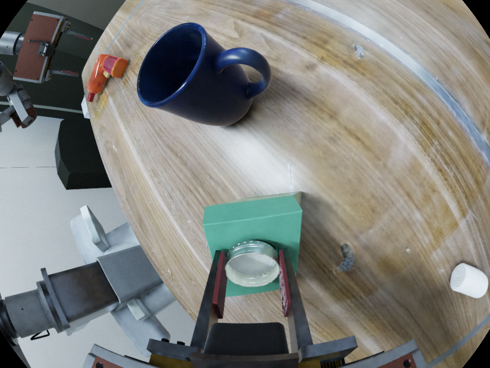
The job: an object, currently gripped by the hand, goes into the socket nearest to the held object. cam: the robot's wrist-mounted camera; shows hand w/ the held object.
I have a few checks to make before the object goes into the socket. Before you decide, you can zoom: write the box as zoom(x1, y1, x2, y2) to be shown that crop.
zoom(210, 210, 310, 310)
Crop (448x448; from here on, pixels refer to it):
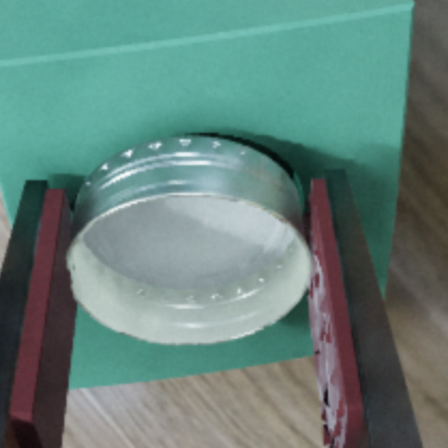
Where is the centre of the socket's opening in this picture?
(187, 221)
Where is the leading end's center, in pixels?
(187, 215)
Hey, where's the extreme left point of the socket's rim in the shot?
(70, 239)
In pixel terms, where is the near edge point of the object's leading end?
(173, 133)
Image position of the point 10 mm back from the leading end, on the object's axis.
(188, 260)
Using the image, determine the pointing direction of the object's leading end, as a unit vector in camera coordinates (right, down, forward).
[0.02, -0.43, 0.90]
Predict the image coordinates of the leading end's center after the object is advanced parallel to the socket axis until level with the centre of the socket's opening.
(186, 205)
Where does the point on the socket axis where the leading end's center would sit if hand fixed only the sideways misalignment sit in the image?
(189, 231)
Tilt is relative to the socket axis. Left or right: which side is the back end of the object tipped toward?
Left
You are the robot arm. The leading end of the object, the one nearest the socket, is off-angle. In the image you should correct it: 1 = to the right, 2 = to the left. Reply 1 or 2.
2
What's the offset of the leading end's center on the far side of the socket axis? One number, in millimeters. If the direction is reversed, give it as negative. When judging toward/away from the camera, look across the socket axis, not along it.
-4.0
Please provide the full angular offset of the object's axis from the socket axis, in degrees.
6.7°
